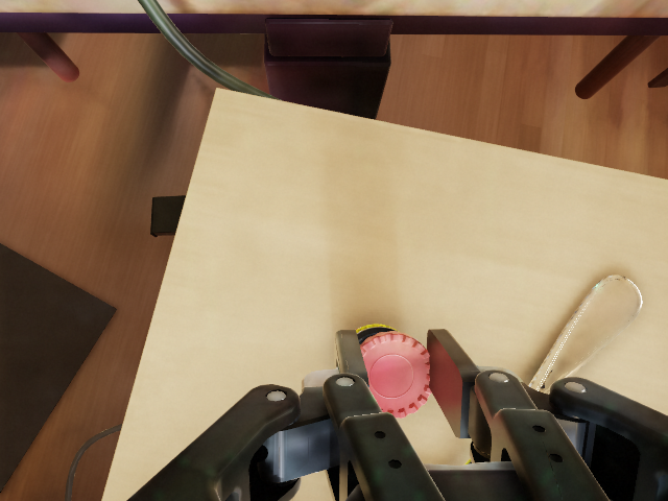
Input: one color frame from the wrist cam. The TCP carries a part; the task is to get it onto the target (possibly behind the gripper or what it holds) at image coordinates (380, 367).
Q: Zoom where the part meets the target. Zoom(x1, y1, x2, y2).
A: zoom(280, 260, 450, 430)
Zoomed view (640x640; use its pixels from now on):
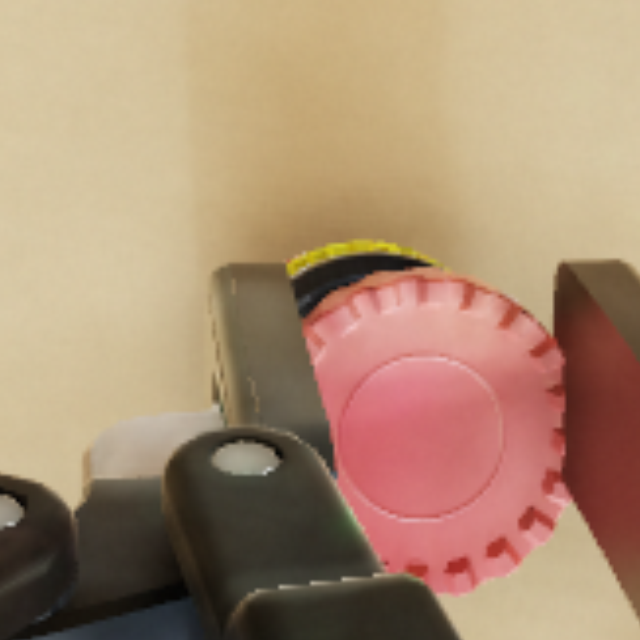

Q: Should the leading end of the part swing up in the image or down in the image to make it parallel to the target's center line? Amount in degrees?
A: down, 15 degrees

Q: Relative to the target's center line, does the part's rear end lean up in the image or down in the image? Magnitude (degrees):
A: down, 15 degrees

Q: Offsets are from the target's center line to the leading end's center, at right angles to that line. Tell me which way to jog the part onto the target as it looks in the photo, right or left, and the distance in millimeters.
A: Left, 2.5 millimeters

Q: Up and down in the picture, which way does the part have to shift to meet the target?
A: Up

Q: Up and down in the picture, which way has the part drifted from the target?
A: Down
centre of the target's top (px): [378, 405]
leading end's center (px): [415, 423]
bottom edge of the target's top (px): [381, 566]
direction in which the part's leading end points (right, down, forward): [-0.06, -0.06, 1.00]
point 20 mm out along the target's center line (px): [408, 416]

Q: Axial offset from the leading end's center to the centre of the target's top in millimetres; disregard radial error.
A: Unclear when looking along the axis: about 0 to 15 mm. A side view would help.
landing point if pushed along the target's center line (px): [402, 418]
